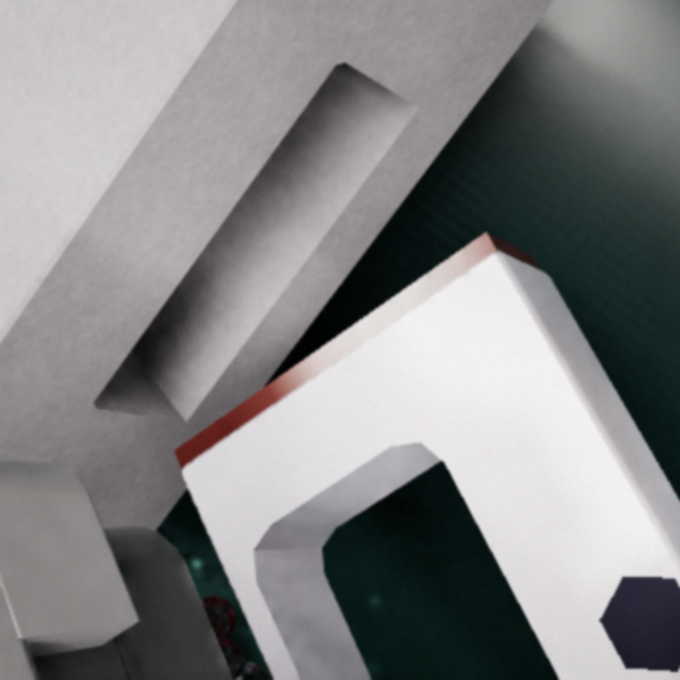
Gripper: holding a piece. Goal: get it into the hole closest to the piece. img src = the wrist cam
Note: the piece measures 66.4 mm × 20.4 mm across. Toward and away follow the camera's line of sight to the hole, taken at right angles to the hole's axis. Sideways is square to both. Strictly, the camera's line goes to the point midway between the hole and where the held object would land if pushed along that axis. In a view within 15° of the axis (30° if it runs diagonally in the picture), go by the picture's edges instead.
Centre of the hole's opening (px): (256, 255)
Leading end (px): (352, 353)
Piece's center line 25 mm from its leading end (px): (417, 486)
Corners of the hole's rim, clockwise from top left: (340, 59), (419, 108), (186, 422), (89, 407)
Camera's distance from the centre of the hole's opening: 19.5 cm
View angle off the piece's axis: 70°
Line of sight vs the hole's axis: 51°

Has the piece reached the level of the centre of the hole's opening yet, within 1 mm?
No
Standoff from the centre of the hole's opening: 16 mm
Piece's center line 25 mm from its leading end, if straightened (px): (444, 453)
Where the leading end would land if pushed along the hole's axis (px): (297, 294)

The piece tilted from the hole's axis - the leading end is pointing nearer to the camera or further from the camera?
Nearer

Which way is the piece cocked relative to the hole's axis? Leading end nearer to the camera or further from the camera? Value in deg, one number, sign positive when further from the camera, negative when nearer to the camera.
-11

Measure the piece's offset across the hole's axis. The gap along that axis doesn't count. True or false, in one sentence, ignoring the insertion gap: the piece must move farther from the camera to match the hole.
False, it must not move farther from the camera.

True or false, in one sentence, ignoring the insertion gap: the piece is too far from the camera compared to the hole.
True, it is too far from the camera.

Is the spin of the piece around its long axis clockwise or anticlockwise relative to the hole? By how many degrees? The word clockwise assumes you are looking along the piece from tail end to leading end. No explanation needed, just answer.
3° clockwise

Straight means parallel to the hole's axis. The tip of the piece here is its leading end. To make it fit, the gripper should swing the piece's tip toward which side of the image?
Left

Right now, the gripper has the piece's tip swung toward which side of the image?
Right

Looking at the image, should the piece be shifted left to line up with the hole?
Yes

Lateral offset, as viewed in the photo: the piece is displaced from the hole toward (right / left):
Right
